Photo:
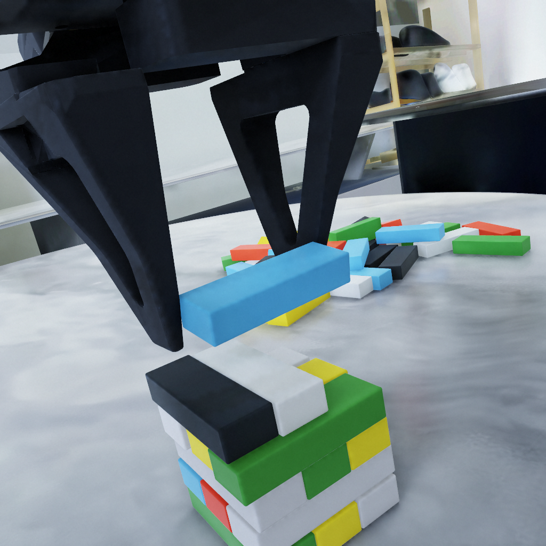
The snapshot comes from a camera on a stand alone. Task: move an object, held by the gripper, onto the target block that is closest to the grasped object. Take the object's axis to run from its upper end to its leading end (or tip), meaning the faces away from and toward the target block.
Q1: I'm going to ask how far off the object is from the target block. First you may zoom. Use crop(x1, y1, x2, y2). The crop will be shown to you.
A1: crop(110, 230, 370, 490)
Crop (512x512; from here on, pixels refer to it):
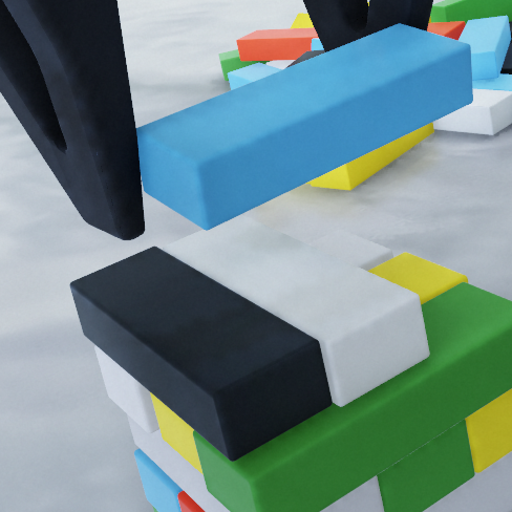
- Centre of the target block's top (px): (391, 285)
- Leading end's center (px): (317, 145)
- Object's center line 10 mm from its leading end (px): (310, 84)
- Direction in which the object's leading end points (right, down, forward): [0.10, 0.91, 0.39]
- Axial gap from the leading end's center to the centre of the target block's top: 29 mm
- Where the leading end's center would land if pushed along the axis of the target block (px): (352, 315)
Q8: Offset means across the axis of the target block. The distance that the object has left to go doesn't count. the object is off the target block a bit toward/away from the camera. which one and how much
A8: toward, 7 mm
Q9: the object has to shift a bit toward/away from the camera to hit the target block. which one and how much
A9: away, 7 mm
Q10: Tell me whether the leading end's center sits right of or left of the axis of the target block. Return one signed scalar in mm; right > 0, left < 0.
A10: -7
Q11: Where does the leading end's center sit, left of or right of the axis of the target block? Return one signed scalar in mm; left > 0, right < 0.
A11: +7
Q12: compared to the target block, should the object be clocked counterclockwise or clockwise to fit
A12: clockwise
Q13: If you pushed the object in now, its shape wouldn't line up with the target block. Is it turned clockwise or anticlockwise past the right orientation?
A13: It's turned anticlockwise past it.
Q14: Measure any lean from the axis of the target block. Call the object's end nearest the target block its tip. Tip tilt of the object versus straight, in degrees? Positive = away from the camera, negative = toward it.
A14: +8°
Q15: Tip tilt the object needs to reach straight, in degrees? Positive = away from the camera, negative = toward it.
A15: -8°
